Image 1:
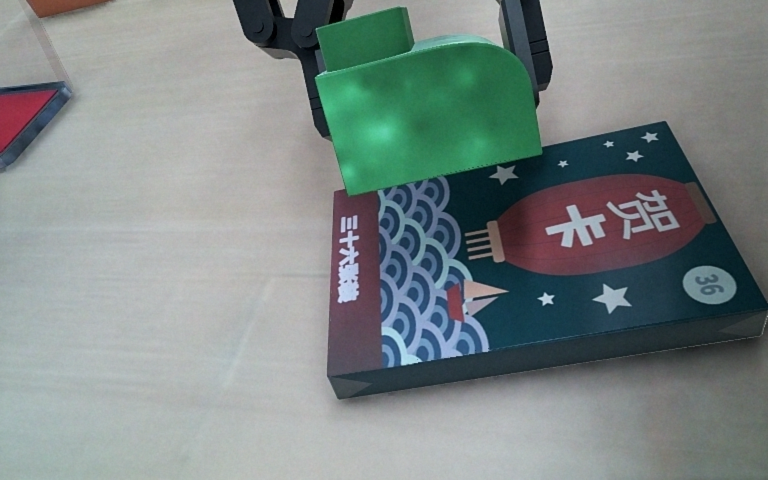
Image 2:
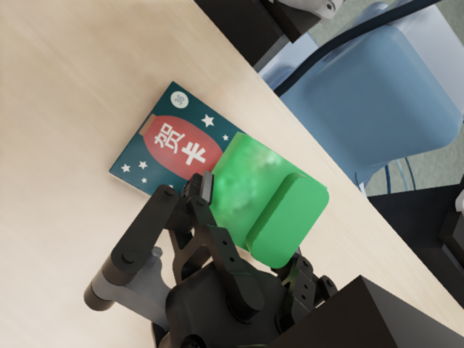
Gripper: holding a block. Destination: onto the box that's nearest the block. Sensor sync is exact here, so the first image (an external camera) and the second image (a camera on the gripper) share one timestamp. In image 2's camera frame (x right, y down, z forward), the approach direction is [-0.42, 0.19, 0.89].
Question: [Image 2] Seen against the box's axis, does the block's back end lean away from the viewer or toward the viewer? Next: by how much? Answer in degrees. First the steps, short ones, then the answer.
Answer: Leading end at x=248, y=188
50 mm back along its center line: x=269, y=211
If it were straight, that would be at x=288, y=176
The difference has a component of 25.2 px toward the viewer
At about 1.4 px/mm, that's 25.2 / 1.4 = 18.0 mm
Its back end leans asin(18.0 / 50) = 21° that way, so its leading end points away from the viewer
Final answer: toward, 21 deg
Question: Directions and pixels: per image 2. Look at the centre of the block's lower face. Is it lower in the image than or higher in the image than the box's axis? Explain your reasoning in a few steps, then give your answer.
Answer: Leading end at x=248, y=188, box at x=217, y=170
Gap along the axis ≈ 36.2 mm
Pushed straight on, it lands at x=228, y=194
Its miss has a component of 27.1 px toward the bottom of the picture
Scale that way ≈ 1.15 px/mm
Offset = 27.1 / 1.15 = 23.6 mm
Final answer: lower
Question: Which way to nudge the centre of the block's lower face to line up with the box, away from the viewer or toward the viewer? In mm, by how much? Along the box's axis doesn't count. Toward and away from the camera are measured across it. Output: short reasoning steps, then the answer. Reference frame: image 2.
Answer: Image 2: leading end at x=248, y=188, box at x=217, y=170
Image 1: leading end at x=441, y=154, box at x=510, y=237
Let g be the gap along the axis, d the offset away from image 2's camera, and s the offset downward in image 2
s ≈ 23.6 mm
In image 2 it looks 13.5 mm out along the axis: 0.43 g + 0.9 d - 0.1 s = 13.5
In image 1 it looks 33.5 mm out along the axis: 0.65 g - 0.62 d + 0.43 s = 33.5
Solving: g = 36.2 mm, d = 0.3 mm
Final answer: toward, 0.3 mm
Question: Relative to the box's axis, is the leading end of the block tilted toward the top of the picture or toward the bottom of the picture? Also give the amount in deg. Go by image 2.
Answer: up, 16 deg
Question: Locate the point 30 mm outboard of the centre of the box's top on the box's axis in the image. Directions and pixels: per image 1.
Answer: x=501, y=181
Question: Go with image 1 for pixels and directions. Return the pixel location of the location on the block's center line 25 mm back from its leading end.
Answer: x=426, y=85
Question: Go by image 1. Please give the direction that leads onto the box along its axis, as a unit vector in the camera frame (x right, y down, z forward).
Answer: [0.25, 0.64, 0.72]
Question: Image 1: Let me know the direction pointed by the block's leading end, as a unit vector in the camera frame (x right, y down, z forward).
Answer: [0.24, 0.91, 0.34]
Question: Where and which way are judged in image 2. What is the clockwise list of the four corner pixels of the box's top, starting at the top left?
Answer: x=172, y=79, x=298, y=168, x=262, y=259, x=107, y=171
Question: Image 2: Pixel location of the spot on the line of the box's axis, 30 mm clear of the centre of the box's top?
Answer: x=232, y=162
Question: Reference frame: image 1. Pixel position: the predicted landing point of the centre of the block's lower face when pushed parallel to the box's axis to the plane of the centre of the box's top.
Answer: x=457, y=220
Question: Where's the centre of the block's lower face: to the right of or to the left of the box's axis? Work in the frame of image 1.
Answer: left
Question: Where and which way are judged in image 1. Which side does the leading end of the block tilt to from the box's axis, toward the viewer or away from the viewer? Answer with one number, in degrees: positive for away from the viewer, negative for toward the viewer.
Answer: -27
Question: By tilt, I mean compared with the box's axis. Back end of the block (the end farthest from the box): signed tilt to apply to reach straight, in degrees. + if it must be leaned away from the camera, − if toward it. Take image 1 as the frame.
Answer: -27°
